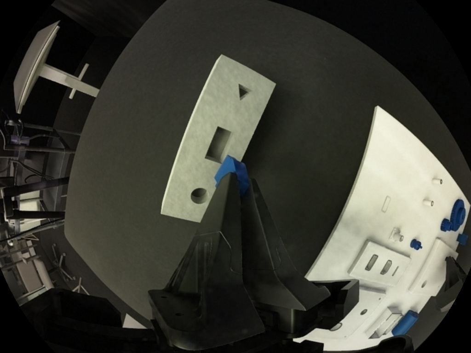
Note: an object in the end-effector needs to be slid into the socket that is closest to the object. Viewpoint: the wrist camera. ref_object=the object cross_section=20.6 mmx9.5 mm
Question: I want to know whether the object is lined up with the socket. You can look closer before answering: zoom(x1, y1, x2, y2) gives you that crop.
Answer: zoom(150, 110, 260, 220)
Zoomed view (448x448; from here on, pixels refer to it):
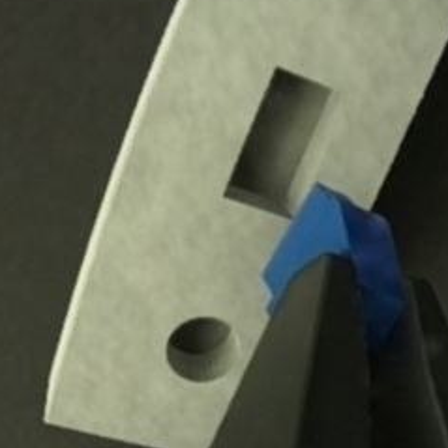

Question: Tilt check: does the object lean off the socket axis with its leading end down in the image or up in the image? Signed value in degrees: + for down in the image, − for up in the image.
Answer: -7

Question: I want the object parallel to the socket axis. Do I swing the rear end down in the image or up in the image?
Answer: Up

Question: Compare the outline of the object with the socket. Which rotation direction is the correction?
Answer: Counterclockwise

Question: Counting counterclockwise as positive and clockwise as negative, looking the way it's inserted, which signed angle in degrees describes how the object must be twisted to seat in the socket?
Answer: 6°

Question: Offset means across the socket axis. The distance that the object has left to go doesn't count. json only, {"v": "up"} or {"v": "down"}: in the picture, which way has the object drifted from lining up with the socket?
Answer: {"v": "down"}

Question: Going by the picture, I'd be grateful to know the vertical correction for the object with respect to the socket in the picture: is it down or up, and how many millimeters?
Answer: Up, 9.3 mm

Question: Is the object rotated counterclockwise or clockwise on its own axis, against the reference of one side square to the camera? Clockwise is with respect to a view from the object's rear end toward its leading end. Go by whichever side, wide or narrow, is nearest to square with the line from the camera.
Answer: Counterclockwise

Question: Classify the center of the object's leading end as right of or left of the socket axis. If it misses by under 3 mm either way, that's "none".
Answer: none

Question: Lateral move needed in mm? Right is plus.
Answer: 2.3 mm

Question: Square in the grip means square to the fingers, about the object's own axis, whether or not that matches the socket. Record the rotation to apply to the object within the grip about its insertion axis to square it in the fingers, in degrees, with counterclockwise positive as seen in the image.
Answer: +5°

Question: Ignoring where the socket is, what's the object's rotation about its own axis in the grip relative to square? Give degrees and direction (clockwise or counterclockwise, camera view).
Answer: 5° clockwise

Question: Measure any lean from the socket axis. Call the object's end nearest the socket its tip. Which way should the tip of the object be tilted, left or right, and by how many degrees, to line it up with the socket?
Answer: Right, 5 degrees
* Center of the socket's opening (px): (286, 146)
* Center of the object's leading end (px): (303, 235)
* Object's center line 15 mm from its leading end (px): (336, 282)
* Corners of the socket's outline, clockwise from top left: (276, 66), (350, 96), (295, 221), (222, 196)
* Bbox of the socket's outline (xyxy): [222, 66, 350, 221]
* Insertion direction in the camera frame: [-0.29, -0.39, 0.88]
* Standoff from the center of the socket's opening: 23.4 mm
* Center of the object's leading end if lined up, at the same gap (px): (316, 179)
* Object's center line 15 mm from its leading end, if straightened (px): (328, 272)
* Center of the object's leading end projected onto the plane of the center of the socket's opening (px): (275, 194)
